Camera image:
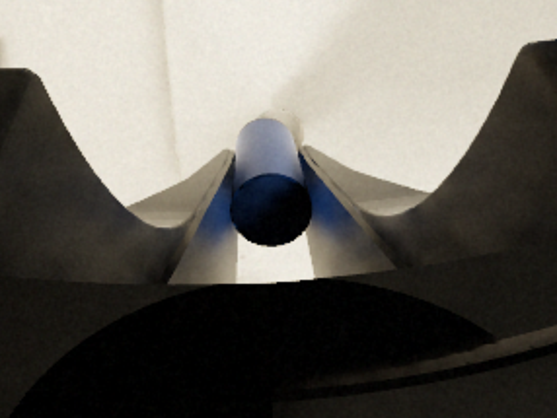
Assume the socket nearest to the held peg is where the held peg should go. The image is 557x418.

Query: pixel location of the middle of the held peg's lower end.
[265, 144]
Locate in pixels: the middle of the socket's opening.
[276, 135]
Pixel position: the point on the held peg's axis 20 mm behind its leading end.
[266, 166]
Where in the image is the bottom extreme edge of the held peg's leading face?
[265, 171]
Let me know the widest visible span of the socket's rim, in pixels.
54
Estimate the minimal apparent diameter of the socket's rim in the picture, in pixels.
51
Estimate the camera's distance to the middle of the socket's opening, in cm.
18.1 cm
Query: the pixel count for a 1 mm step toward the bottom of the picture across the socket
3.1
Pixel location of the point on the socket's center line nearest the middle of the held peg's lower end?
[279, 151]
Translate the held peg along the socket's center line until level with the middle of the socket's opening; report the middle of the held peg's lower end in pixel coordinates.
[263, 128]
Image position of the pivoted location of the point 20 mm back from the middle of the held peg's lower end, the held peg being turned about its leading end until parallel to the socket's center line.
[266, 166]
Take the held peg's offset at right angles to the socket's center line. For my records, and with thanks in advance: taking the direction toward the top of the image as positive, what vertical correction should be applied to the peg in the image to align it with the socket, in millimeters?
-2 mm
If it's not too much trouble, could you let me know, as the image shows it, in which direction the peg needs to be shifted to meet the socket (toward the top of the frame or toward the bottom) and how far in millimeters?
Toward the bottom of the frame, 2 mm
